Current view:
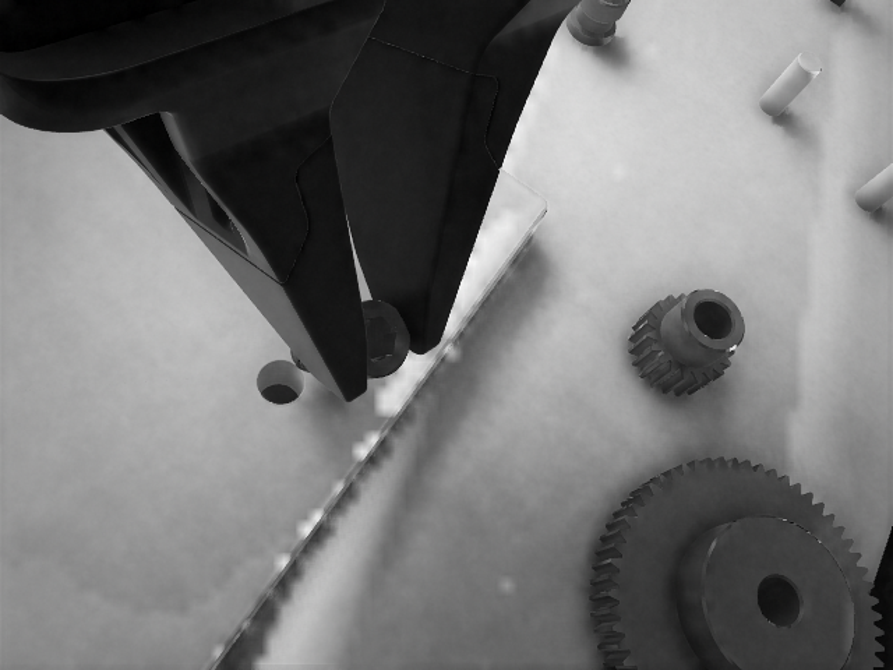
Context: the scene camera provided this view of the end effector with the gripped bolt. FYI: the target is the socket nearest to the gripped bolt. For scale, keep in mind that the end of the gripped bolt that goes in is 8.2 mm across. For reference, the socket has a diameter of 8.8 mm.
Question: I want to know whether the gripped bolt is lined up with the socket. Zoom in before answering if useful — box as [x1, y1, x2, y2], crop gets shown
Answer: [240, 240, 440, 440]
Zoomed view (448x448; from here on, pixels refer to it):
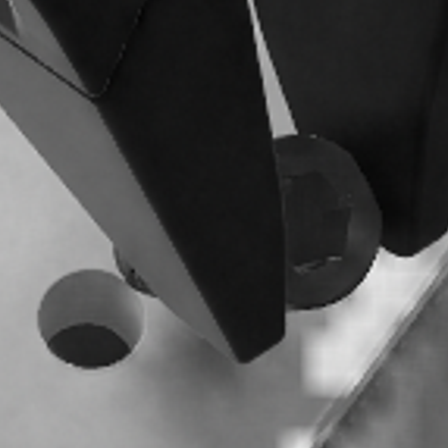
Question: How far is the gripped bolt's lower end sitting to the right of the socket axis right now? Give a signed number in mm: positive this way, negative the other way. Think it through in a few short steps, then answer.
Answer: Leading end at x=158, y=250, socket at x=92, y=318
Gap along the axis ≈ 6.3 mm
Pushed straight in, it lands at x=153, y=277
Its miss has a component of 54.1 px to the right
Scale that way ≈ 11.49 px/mm
Offset = 54.1 / 11.49 = 4.7 mm
Answer: 4.7
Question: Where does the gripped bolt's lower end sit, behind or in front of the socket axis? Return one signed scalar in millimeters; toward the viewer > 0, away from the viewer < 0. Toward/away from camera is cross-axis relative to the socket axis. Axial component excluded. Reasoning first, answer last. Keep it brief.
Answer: Leading end at x=158, y=250, socket at x=92, y=318
Gap along the axis ≈ 6.3 mm
Pushed straight in, it lands at x=153, y=277
Its miss has a component of 50.0 px away from the viewer
Scale that way ≈ 10.62 px/mm
Offset = 50.0 / 10.62 = 4.7 mm
Answer: -4.7
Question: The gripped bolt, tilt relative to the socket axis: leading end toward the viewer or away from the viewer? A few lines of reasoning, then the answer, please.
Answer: Leading end at x=158, y=250
20 mm back along its center line: x=258, y=230
If it were straight, that would be at x=177, y=152
The difference has a component of 54.5 px toward the viewer
At about 11.96 px/mm, that's 54.5 / 11.96 = 4.6 mm
Its back end leans asin(4.6 / 20) = 13° that way, so its leading end points away from the viewer
Answer: Away
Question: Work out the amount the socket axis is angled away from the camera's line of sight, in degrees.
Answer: 20
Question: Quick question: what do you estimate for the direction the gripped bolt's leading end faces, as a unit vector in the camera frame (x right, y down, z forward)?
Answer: [-0.53, 0.10, 0.84]
